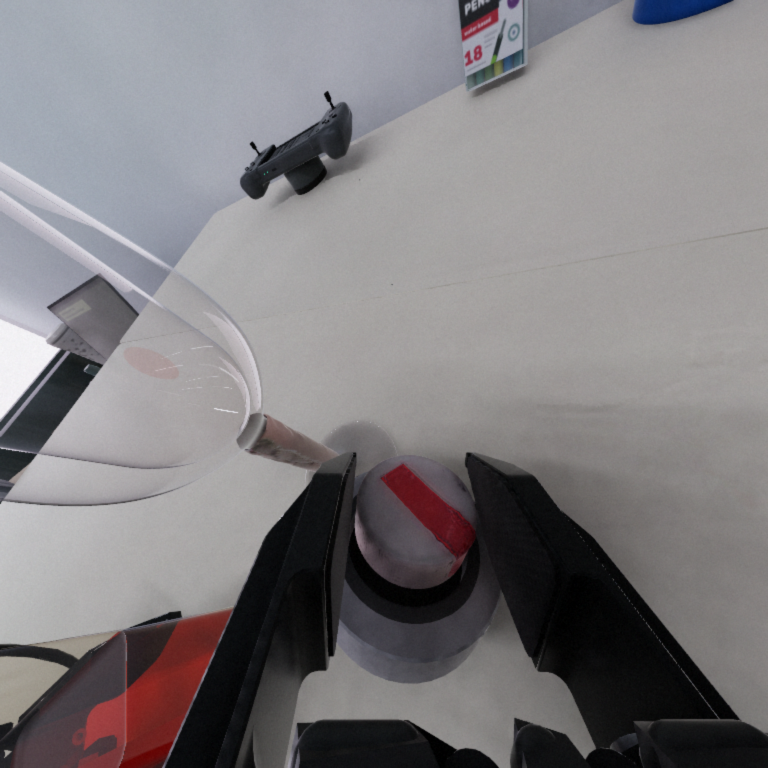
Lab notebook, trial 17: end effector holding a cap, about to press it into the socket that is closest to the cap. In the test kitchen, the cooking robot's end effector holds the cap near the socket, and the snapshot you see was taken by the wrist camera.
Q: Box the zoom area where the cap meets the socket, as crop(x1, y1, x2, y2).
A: crop(340, 420, 540, 620)
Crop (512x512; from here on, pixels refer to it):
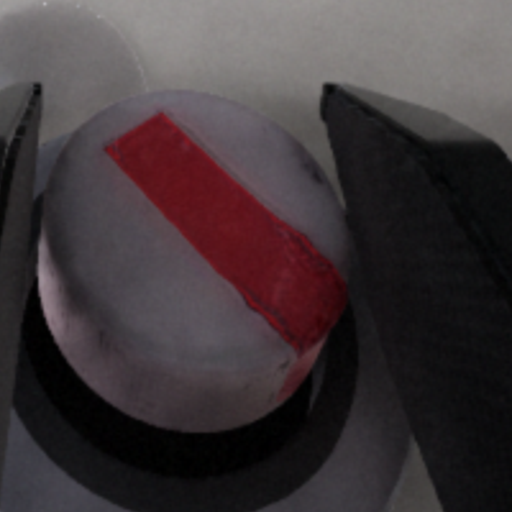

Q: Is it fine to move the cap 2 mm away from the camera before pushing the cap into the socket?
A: No. That move goes the wrong way. Tilt the cap's rear end 3 degrees away from the camera, pivoting on its leading end. Shift the cap 2 mm towards the camera. Then guide it straight in.
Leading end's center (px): (181, 265)
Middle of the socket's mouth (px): (173, 295)
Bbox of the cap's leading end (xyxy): [37, 144, 325, 433]
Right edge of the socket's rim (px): (328, 341)
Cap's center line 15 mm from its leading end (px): (197, 201)
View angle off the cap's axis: 30 degrees
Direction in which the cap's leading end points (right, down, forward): [-0.08, 0.82, 0.57]
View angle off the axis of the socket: 31 degrees
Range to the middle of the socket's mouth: 11.2 cm
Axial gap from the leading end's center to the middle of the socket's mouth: 5 mm
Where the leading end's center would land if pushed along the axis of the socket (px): (177, 284)
